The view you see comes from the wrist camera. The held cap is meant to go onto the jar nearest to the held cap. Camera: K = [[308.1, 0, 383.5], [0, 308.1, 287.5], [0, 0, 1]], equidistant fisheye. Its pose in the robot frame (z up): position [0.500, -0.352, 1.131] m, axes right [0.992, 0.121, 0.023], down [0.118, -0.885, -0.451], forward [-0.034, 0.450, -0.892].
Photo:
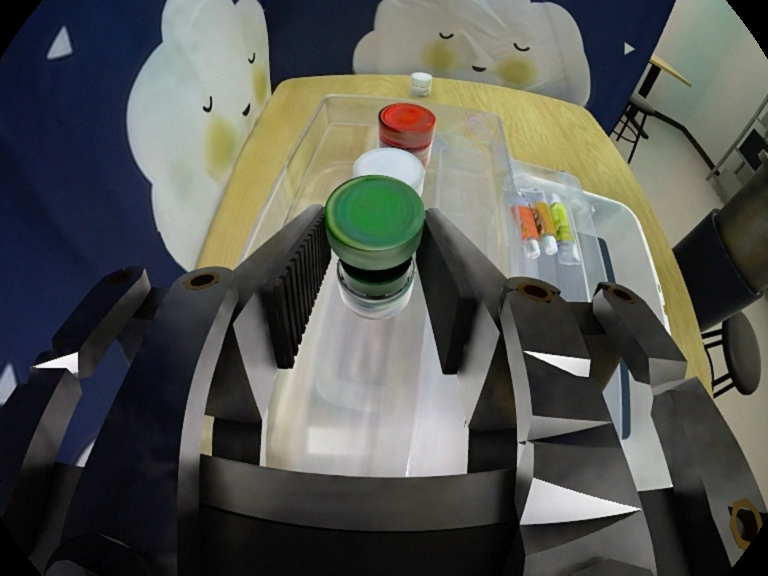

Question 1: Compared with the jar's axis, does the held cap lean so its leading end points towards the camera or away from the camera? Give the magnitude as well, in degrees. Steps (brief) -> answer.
If it were straight, the held cap would be seen about 38° from end-on
It's seen about 37° from end-on
Its top leans 38 - 37 = 1° towards the camera, so its leading end points away from the camera
Answer: 1° away
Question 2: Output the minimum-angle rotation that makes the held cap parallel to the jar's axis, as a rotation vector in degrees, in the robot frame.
[0, -1, 0]
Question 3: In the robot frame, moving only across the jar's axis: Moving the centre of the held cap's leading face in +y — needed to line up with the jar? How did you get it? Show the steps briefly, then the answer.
Move right ≈ 0.5 mm, along [0.99, 0.14, 0.00]
Move away from the camera ≈ -2.7 mm, along [-0.14, 0.99, 0.00]
y: 0.5 × 0.14 + -2.7 × 0.99 = -2.6 mm
Answer: No
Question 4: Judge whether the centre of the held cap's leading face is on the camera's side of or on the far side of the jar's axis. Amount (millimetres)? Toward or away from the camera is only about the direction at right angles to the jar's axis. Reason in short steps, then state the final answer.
Leading end at (374, 229), jar at (375, 252)
Gap along the axis ≈ 11.1 mm
Pushed straight on, it lands at (374, 247)
Its miss has a component of 5.8 px away from the camera
Scale that way ≈ 2.16 px/mm
Offset = 5.8 / 2.16 = 2.7 mm
Answer: 2.7 mm to the far side
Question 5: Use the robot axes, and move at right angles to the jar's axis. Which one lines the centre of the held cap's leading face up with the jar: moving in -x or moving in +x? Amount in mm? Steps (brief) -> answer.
Move right ≈ 0.5 mm, along [0.99, 0.14, 0.00]
Move away from the camera ≈ -2.7 mm, along [-0.14, 0.99, 0.00]
x: 0.5 × 0.99 + -2.7 × -0.14 = 0.9 mm
Answer: 0.9 mm +x
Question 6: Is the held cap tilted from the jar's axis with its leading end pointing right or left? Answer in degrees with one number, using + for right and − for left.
-1
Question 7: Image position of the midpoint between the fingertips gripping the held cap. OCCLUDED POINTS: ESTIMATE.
(374, 234)
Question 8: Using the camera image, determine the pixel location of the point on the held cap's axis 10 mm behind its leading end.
(374, 211)
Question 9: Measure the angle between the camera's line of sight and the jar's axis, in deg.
33
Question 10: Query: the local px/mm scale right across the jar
2.6
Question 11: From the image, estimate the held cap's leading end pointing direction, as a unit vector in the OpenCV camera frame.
[-0.03, 0.44, 0.90]
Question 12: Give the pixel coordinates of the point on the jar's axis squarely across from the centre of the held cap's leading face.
(375, 235)
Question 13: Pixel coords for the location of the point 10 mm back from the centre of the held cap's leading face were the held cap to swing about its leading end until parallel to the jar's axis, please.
(374, 211)
